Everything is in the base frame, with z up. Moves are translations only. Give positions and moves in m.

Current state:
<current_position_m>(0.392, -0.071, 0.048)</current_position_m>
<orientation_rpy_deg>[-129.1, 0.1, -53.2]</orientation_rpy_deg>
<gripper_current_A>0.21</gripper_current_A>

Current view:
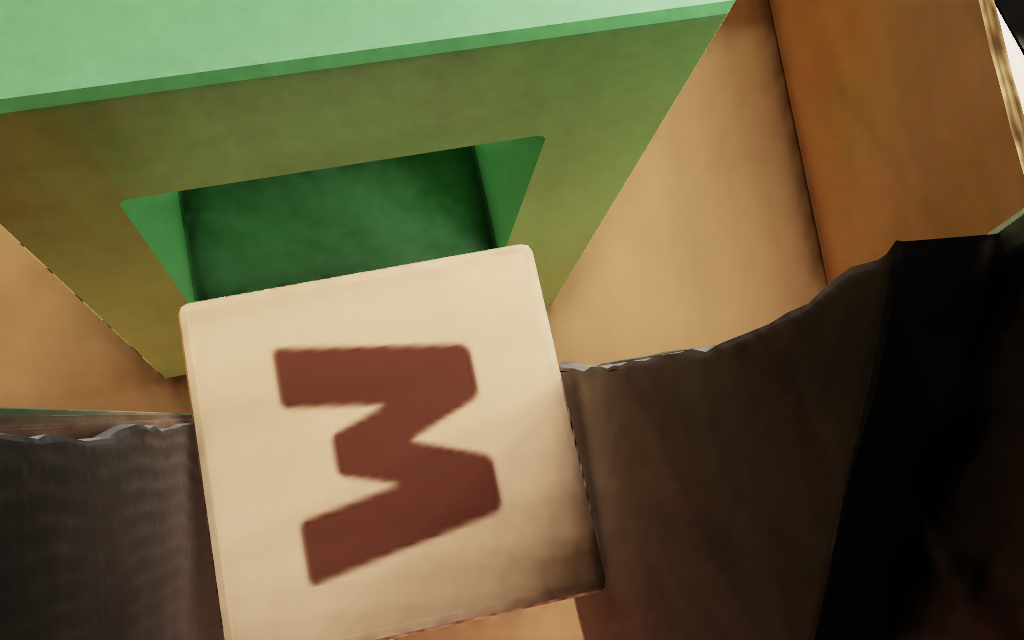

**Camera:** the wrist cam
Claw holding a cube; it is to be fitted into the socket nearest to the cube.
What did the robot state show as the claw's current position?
(0.392, -0.071, 0.048)
